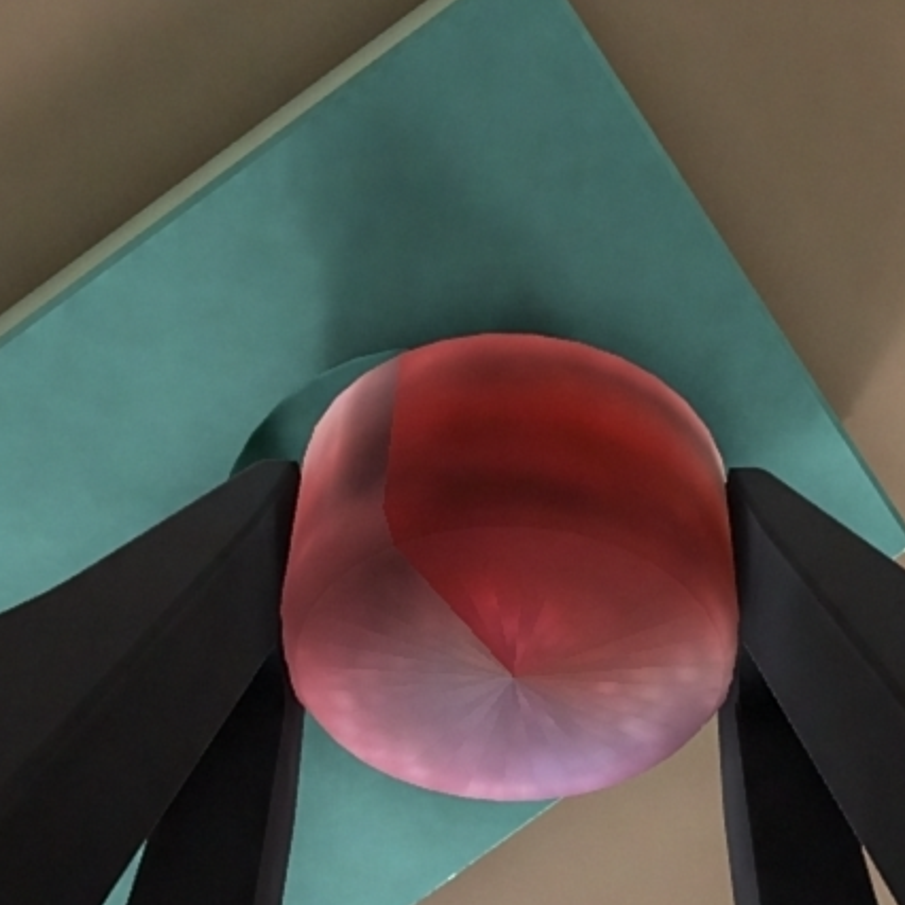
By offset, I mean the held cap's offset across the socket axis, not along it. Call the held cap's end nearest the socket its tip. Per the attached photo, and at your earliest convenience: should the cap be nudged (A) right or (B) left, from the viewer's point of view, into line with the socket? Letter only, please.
B
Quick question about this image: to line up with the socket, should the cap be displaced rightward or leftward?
It should be displaced leftward.
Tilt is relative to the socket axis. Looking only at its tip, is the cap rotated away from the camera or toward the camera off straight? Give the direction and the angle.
Toward the camera, 24°
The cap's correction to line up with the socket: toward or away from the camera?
Away
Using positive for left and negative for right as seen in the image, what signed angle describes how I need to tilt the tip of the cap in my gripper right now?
13°
